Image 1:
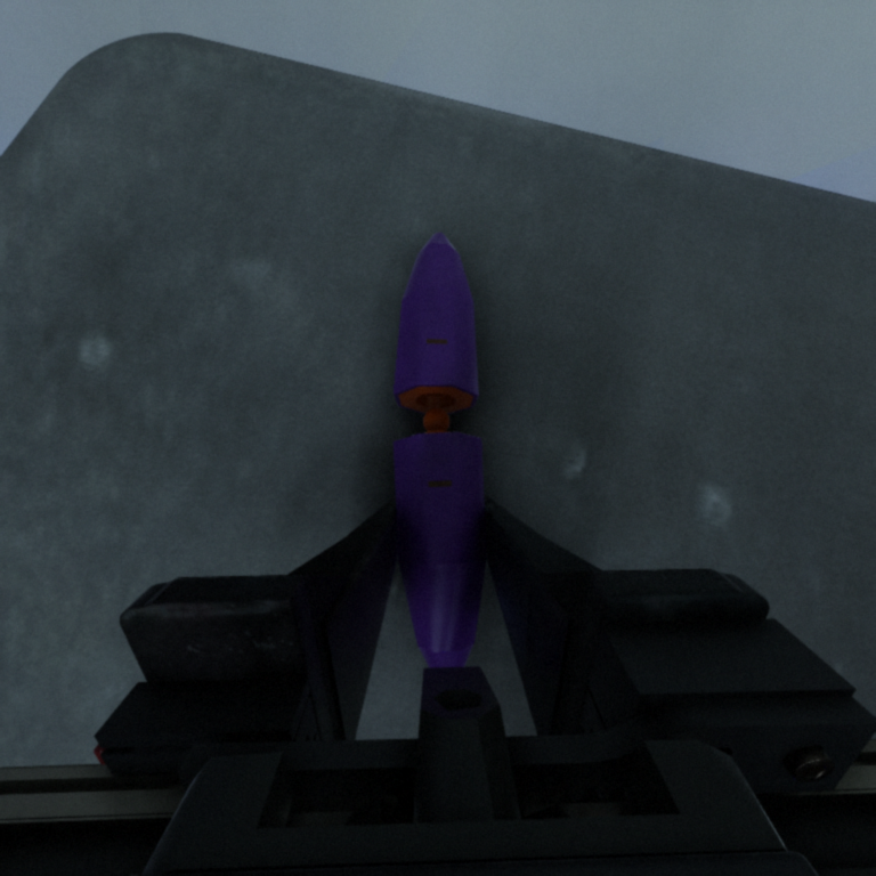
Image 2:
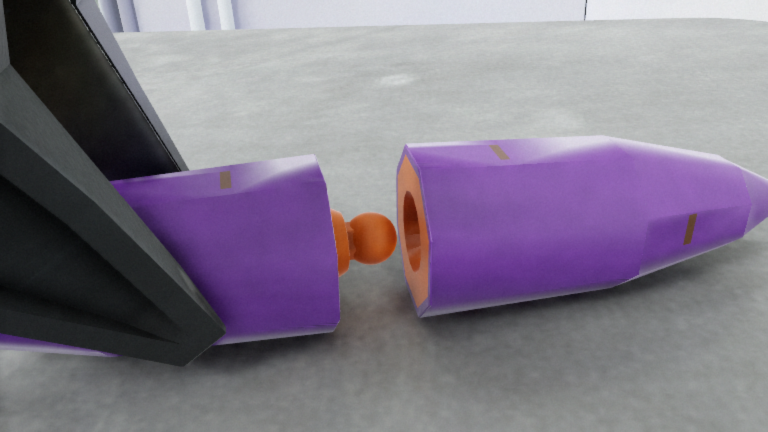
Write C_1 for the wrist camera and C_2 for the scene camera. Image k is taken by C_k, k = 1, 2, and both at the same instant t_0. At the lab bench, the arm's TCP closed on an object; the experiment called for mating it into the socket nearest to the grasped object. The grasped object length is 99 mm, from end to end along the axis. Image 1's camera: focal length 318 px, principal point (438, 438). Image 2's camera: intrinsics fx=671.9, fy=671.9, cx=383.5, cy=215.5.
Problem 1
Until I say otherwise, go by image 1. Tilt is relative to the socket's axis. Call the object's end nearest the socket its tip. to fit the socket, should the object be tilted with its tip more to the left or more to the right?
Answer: right
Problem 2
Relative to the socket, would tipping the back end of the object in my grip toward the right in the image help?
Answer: No
